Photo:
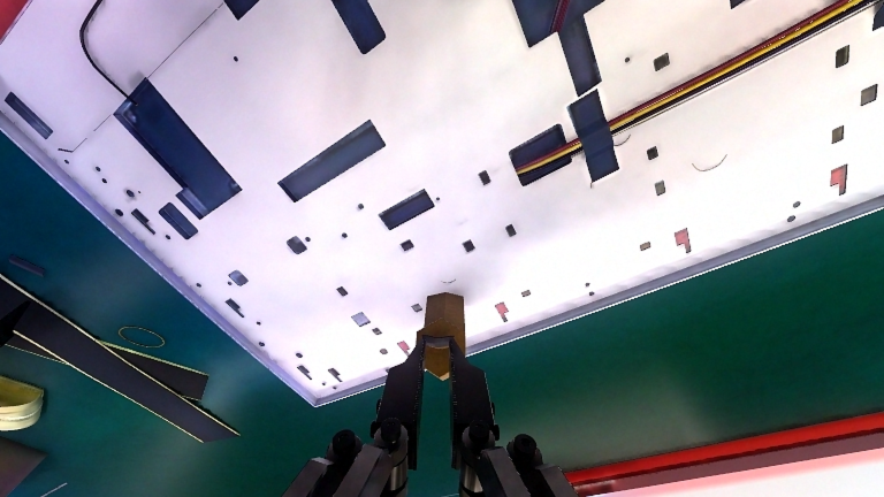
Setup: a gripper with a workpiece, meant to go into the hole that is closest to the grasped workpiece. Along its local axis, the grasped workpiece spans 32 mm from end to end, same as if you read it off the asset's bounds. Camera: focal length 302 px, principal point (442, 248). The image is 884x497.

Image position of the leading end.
(437, 346)
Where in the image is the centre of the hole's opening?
(440, 346)
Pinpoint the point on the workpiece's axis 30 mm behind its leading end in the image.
(438, 337)
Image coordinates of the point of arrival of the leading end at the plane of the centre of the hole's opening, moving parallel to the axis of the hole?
(437, 346)
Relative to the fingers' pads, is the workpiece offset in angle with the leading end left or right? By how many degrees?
left, 1 degree
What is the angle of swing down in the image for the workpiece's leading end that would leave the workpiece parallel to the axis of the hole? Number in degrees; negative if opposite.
1
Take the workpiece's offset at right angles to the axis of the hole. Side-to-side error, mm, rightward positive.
-1.5 mm
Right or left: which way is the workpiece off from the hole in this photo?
It's off to the left.
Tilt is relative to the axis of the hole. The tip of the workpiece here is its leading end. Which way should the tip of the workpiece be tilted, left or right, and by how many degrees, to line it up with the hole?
Right, 6 degrees
